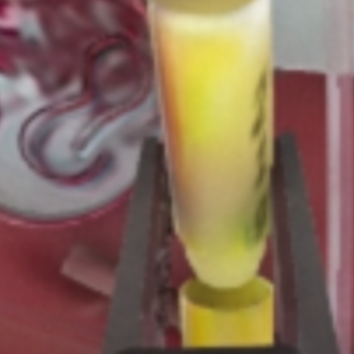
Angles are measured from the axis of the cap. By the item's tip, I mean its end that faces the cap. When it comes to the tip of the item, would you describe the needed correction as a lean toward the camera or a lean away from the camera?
Toward
